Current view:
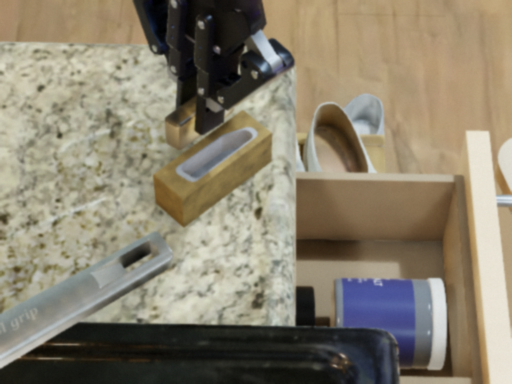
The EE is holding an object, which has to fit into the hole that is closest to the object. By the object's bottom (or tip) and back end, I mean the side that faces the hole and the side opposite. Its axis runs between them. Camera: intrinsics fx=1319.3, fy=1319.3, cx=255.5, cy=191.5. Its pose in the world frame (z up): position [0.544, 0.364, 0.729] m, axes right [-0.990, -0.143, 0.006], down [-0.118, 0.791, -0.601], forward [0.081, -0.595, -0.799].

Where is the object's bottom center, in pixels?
[200, 126]

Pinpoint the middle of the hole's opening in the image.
[217, 151]

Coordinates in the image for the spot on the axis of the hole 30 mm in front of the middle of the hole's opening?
[216, 123]

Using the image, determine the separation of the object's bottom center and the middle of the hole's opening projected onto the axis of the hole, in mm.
1.9 mm

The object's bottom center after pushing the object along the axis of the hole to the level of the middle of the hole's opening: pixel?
[200, 128]

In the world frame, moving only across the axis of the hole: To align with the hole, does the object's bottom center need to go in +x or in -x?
-x

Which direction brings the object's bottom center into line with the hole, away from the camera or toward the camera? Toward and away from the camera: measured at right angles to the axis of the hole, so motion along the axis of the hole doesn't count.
toward

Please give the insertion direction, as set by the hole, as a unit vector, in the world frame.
[0.00, 0.00, -1.00]

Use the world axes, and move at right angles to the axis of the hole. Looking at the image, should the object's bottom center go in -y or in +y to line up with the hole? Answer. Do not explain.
+y

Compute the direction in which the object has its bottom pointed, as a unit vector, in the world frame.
[-0.01, -0.01, -1.00]

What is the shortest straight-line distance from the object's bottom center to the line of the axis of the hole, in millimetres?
23.4 mm
